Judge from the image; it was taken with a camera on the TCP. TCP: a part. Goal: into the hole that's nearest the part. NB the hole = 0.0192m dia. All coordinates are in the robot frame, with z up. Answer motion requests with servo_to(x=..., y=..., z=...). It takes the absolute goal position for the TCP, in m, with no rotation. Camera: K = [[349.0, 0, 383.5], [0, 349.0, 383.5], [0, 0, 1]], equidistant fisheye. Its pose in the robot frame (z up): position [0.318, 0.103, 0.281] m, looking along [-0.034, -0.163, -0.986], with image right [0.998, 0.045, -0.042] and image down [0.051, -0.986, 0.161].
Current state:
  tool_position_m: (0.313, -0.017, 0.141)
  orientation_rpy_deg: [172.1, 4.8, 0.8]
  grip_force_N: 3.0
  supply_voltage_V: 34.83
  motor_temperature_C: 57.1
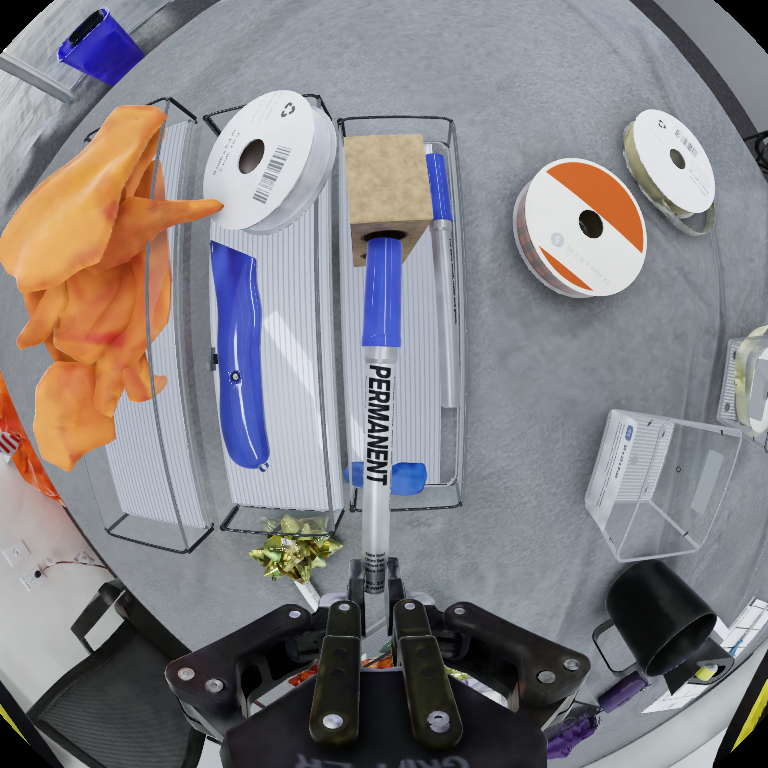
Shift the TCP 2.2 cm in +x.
servo_to(x=0.335, y=-0.017, z=0.141)
